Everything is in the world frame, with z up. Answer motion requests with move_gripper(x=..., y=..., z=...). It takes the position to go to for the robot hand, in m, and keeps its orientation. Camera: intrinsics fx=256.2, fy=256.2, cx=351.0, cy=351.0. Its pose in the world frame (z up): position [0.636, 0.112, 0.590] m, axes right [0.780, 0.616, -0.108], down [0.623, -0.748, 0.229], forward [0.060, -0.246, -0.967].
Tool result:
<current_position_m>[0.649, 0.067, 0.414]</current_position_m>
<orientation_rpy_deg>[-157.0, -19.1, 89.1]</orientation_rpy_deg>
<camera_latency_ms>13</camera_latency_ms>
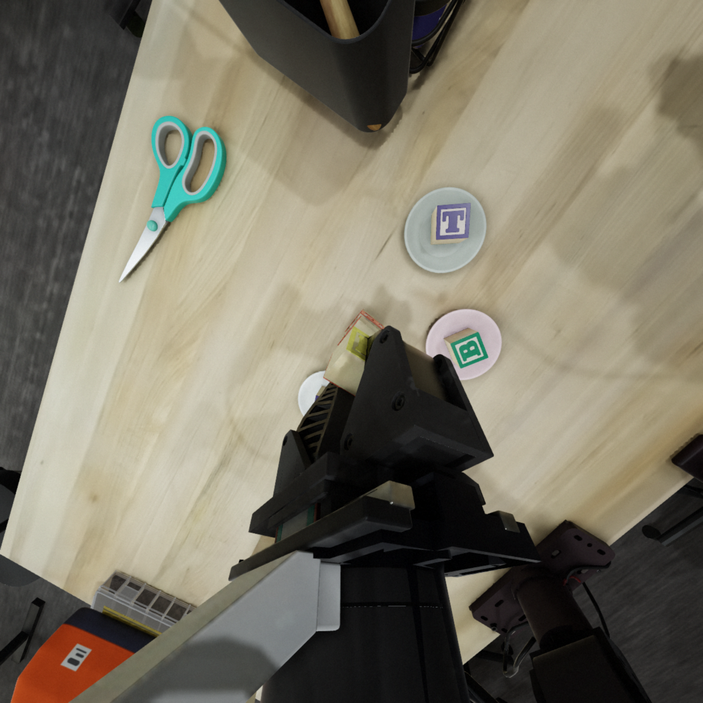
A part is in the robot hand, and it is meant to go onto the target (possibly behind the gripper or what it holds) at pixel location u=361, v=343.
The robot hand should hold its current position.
move_gripper(x=0.649, y=0.067, z=0.414)

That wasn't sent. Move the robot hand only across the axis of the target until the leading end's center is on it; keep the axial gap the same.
move_gripper(x=0.649, y=0.067, z=0.414)
